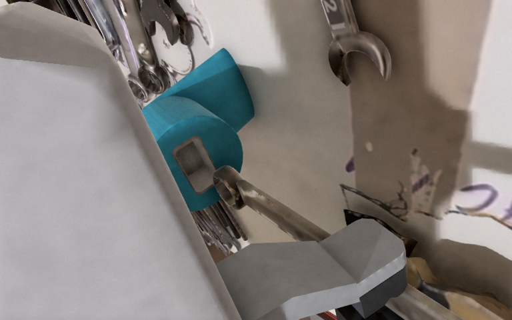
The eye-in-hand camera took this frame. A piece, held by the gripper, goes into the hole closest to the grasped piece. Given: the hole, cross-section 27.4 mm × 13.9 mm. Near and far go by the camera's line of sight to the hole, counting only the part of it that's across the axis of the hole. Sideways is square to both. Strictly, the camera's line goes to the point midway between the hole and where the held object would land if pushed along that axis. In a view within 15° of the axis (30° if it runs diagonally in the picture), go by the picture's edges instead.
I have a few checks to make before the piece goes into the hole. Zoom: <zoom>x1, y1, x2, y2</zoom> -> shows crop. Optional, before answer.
<zoom>140, 110, 330, 300</zoom>
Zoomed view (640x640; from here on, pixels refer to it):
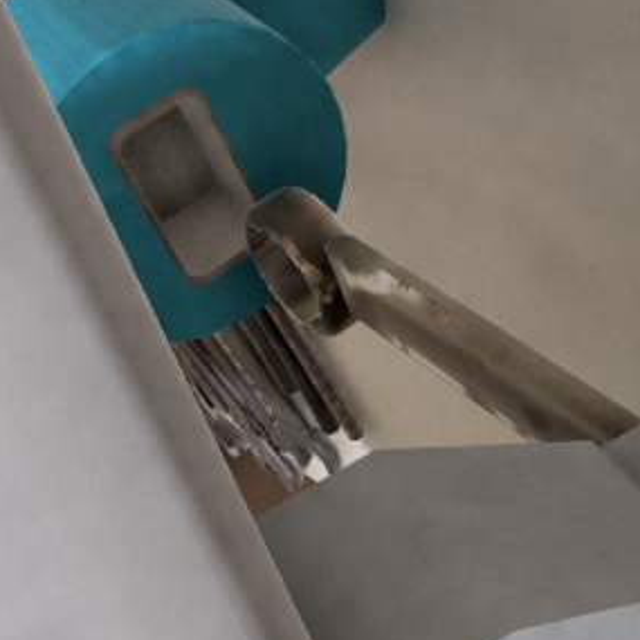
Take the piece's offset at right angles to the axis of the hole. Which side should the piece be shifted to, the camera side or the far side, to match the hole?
The camera side, 13.8 mm.
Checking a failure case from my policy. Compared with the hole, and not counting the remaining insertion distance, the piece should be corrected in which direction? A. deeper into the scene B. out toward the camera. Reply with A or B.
B
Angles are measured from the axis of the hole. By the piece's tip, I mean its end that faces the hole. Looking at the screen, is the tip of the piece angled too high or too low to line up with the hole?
Too low
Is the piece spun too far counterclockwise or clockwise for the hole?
Clockwise
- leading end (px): [268, 237]
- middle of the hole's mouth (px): [194, 189]
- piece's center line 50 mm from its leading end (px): [479, 372]
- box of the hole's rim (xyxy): [109, 89, 270, 284]
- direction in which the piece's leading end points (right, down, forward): [-0.58, -0.28, 0.77]
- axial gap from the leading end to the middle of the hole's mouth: 2.3 mm
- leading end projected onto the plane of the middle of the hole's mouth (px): [262, 231]
